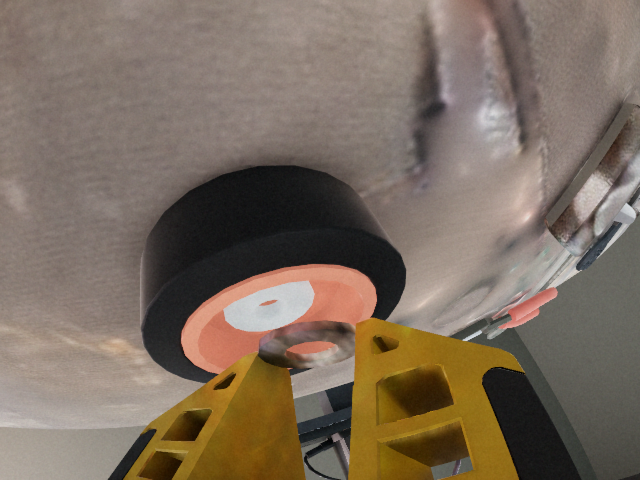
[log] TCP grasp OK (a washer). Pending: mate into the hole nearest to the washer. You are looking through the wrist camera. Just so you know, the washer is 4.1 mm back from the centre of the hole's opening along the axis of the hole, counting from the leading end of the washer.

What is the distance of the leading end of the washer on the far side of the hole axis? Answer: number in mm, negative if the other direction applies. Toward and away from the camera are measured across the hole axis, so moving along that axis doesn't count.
0.8

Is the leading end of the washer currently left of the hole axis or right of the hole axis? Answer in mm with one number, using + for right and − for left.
5.6

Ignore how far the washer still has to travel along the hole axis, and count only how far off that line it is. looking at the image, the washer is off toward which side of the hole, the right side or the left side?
the right side

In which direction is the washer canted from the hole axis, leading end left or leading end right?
Right

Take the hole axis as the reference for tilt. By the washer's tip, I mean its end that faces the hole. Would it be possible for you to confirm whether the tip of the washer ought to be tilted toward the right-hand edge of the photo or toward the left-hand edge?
It ought to be tilted toward the left-hand edge.

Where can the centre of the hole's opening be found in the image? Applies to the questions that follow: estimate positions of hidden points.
(283, 336)

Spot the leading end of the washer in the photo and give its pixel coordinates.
(310, 344)

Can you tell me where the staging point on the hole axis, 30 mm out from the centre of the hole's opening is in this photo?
(326, 451)

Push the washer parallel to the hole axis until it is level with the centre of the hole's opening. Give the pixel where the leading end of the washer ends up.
(305, 330)

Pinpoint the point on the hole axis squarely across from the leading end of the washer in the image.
(288, 350)
